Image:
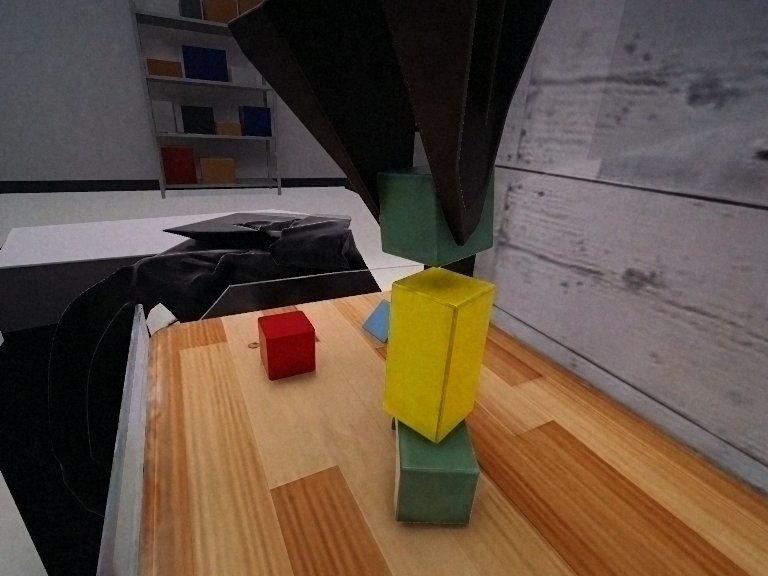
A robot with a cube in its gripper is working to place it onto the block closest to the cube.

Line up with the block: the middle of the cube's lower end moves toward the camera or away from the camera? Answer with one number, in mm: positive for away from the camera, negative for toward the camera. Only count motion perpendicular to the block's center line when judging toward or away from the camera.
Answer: -1.1
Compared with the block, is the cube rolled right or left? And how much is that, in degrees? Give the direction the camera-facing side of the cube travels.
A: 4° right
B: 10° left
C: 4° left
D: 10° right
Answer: B
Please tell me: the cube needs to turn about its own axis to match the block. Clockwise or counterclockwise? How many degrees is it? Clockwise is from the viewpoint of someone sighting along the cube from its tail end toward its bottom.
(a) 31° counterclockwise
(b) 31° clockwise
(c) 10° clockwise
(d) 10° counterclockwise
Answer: d
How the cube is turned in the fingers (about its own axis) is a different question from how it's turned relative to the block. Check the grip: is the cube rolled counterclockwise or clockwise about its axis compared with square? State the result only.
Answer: clockwise
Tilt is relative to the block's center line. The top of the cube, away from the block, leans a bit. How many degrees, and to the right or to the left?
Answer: 8° to the left
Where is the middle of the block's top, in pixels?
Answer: (444, 282)
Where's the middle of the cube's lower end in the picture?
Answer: (436, 250)
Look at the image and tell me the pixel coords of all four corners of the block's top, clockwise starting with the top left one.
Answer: (390, 281), (434, 264), (496, 284), (457, 306)
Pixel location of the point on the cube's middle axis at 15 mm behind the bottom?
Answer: (435, 209)
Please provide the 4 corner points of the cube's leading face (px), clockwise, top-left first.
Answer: (380, 252), (435, 236), (494, 248), (437, 269)
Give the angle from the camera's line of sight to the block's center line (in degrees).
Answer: 69°
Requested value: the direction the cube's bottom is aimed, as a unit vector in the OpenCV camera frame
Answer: [0.08, 0.93, 0.37]
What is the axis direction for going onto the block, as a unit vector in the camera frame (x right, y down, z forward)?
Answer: [-0.05, 0.92, 0.39]
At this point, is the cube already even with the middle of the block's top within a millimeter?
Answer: no
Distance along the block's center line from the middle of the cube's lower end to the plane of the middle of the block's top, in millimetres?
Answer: 11.8 mm
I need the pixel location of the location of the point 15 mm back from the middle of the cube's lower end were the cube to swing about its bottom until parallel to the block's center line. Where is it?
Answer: (441, 209)
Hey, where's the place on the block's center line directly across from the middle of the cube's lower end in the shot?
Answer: (448, 252)
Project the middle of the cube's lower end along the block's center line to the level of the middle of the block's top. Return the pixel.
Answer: (433, 280)
